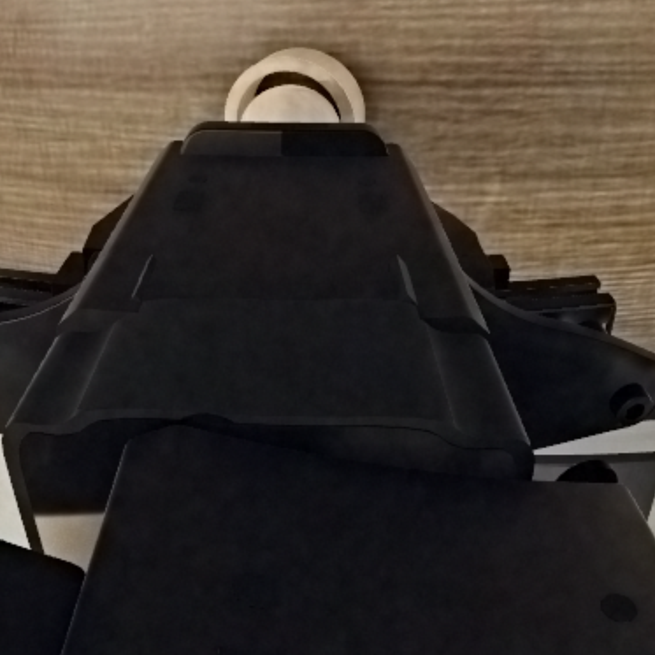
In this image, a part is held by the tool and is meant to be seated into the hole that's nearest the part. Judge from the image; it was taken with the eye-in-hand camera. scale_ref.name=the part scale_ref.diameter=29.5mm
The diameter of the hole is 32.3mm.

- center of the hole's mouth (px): [288, 124]
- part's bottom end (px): [290, 134]
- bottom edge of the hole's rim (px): [287, 175]
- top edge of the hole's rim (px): [288, 70]
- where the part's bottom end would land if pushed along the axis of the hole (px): [296, 127]
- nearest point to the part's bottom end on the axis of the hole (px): [281, 130]
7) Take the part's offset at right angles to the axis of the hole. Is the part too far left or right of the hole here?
right
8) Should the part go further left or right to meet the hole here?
left
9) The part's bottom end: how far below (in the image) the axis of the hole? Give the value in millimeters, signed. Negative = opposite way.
+0.7
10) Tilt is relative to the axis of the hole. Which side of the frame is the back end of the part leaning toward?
Right
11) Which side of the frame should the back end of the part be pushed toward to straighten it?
Left
